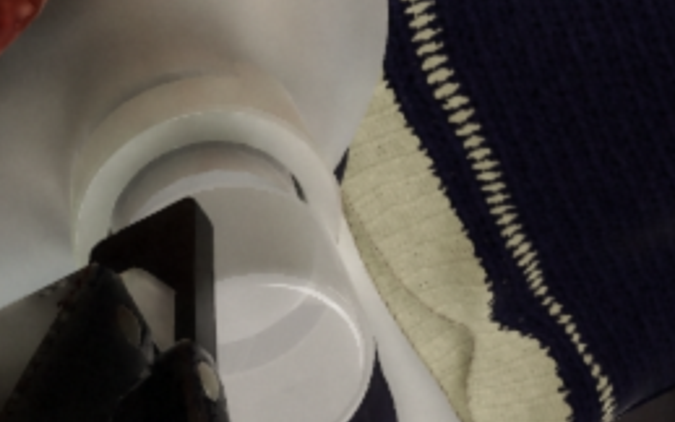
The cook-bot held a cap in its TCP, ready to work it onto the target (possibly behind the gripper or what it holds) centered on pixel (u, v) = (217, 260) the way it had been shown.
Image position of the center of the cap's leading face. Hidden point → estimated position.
(224,284)
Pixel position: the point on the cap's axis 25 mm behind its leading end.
(249,374)
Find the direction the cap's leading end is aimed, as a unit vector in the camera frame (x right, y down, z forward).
[-0.15, -0.35, 0.92]
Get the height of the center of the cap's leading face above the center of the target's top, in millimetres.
8.3 mm
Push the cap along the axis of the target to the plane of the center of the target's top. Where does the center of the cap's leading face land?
(217,261)
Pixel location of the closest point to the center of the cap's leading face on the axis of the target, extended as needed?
(224,283)
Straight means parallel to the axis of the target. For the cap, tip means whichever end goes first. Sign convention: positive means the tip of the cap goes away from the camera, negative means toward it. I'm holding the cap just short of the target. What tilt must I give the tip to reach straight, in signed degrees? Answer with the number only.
3
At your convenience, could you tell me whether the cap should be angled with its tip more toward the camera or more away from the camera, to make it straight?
Away
